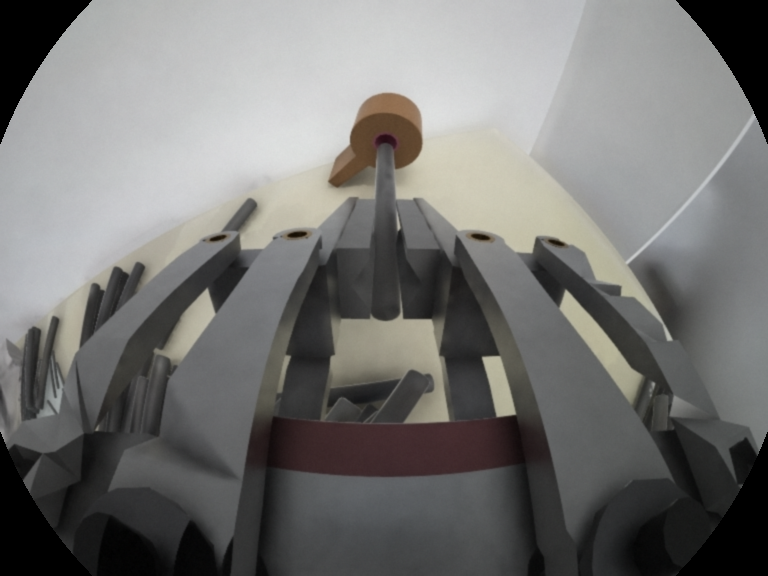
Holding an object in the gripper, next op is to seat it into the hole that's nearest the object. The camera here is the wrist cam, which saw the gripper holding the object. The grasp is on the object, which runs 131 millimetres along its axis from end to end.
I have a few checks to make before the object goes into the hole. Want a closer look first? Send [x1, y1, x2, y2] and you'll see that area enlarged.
[340, 110, 440, 210]
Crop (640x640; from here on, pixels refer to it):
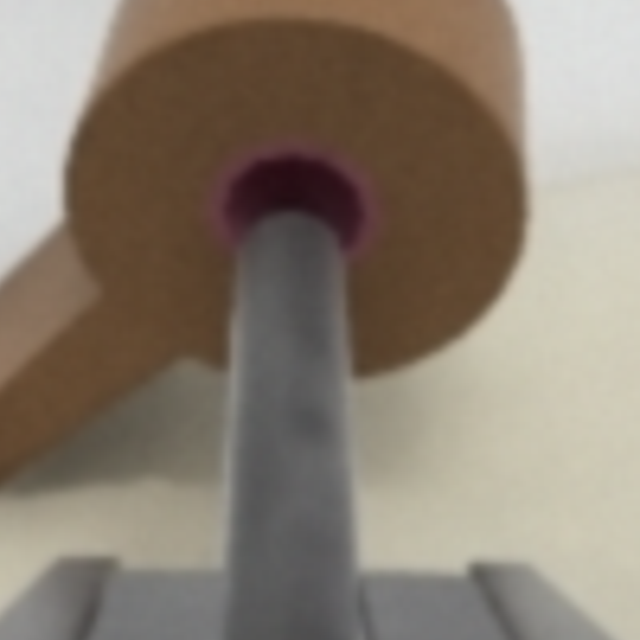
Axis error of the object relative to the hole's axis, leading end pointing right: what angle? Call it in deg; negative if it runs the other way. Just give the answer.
-3
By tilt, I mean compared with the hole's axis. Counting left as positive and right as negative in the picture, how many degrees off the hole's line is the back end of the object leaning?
-3°
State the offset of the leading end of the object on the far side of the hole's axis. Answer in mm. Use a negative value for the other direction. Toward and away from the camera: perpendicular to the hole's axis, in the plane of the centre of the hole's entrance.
0.2
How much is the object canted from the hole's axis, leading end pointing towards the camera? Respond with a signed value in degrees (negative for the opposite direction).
-11
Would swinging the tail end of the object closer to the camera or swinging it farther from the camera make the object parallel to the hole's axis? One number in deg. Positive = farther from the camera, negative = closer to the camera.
11
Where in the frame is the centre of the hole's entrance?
(294, 212)
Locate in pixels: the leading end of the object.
(289, 251)
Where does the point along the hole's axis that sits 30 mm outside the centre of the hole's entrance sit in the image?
(270, 376)
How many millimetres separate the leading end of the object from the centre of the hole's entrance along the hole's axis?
7.4 mm
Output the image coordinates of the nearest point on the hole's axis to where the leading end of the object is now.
(288, 249)
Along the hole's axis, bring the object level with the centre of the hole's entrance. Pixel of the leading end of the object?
(295, 214)
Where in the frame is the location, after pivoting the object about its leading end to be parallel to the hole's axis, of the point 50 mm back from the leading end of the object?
(245, 569)
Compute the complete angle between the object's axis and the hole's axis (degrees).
11°
